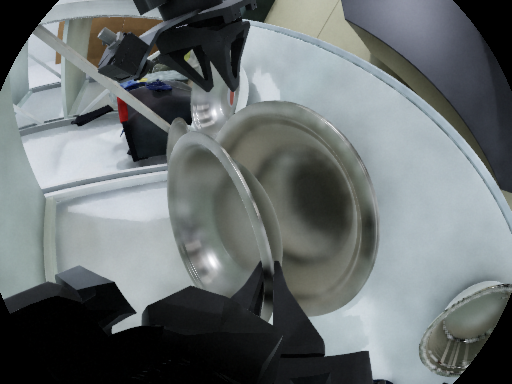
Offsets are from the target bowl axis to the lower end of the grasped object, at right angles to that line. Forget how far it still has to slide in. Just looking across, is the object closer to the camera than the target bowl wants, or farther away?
farther away
